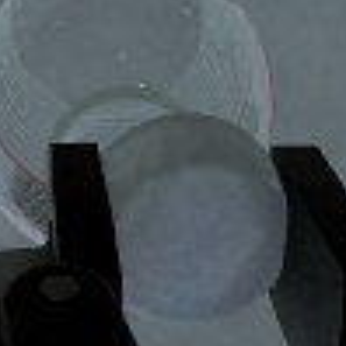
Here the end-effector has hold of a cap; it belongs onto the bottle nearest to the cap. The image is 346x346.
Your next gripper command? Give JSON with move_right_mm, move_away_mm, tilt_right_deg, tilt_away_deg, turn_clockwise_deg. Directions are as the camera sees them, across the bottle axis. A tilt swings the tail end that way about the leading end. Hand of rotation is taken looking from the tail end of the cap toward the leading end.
{"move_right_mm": -7.4, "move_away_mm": 1.0, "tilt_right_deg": -1, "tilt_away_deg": -12, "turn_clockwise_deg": 0}
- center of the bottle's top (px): (129, 186)
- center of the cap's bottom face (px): (181, 200)
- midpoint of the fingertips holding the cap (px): (178, 205)
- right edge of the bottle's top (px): (199, 173)
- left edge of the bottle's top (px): (59, 200)
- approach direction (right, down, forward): [0.00, -0.10, 1.00]
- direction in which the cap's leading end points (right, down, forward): [-0.05, -0.30, 0.95]
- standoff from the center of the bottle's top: 15 mm
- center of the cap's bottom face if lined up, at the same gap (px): (133, 216)
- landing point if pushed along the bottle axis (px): (174, 172)
